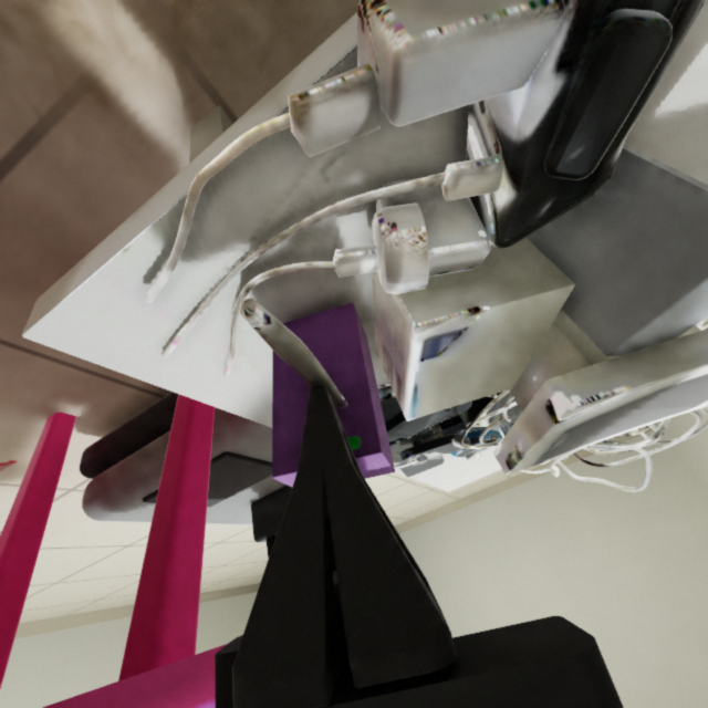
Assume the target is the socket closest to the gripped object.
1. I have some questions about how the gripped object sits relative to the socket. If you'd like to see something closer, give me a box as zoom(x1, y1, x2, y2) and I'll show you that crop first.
zoom(260, 320, 410, 470)
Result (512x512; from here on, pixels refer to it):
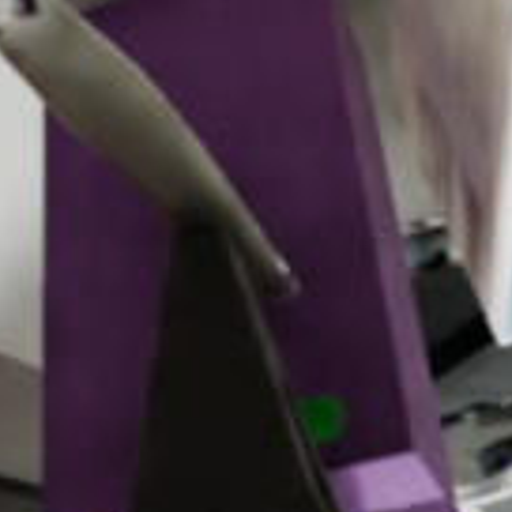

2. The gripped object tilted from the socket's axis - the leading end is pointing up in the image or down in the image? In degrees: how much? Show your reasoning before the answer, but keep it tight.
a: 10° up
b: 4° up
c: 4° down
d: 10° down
Leading end at (272, 296)
50 mm back along its center line: (109, 116)
If it were straight, that would be at (113, 84)
The difference has a component of 31.8 px down in the image
At about 9.06 px/mm, that's 31.8 / 9.06 = 3.5 mm
Its back end leans asin(3.5 / 50) = 4° that way, so its leading end points up in the image
Final answer: b

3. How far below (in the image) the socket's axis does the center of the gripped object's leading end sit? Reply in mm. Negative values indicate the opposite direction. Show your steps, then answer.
Leading end at (272, 296), socket at (299, 423)
Gap along the axis ≈ 1.3 mm
Pushed straight in, it lands at (274, 300)
Its miss has a component of 125.6 px up in the image
Scale that way ≈ 7.59 px/mm
Offset = 125.6 / 7.59 = 16.5 mm
Final answer: -16.5
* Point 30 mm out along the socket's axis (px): (216, 332)
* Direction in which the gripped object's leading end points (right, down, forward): [0.26, 0.47, 0.85]
